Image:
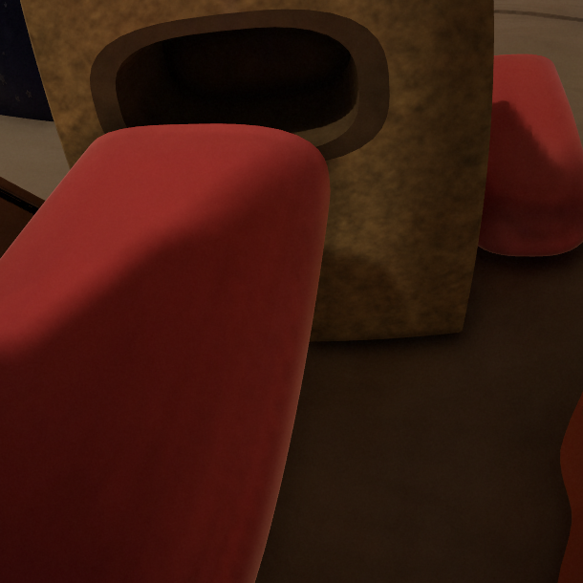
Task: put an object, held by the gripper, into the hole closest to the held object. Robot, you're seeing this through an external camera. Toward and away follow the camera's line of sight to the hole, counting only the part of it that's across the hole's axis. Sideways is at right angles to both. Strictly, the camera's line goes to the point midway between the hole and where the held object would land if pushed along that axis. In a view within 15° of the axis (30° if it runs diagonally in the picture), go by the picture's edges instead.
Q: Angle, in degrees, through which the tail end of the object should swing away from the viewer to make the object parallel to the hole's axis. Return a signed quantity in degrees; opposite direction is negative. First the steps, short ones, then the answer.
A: If it were straight, the object would be seen about 36° from end-on
It's seen about 43° from end-on
Its tail end leans 43 - 36 = 7° away from the viewer, so its leading end points toward the viewer
Final answer: -7
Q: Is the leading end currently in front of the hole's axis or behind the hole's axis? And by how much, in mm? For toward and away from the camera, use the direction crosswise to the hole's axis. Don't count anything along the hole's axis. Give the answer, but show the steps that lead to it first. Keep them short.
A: Leading end at (201, 182), hole at (232, 96)
Gap along the axis ≈ 9.8 mm
Pushed straight in, it lands at (213, 152)
Its miss has a component of 58.3 px away from the viewer
Scale that way ≈ 5.12 px/mm
Offset = 58.3 / 5.12 = 11.4 mm
Final answer: behind, 11.4 mm
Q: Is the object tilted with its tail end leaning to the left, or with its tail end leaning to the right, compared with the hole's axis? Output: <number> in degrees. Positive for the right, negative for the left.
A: -1
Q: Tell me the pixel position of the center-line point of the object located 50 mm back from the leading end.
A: (58, 483)
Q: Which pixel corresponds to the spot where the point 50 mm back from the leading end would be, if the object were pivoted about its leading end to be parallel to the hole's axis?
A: (72, 476)
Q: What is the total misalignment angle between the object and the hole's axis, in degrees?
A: 7°
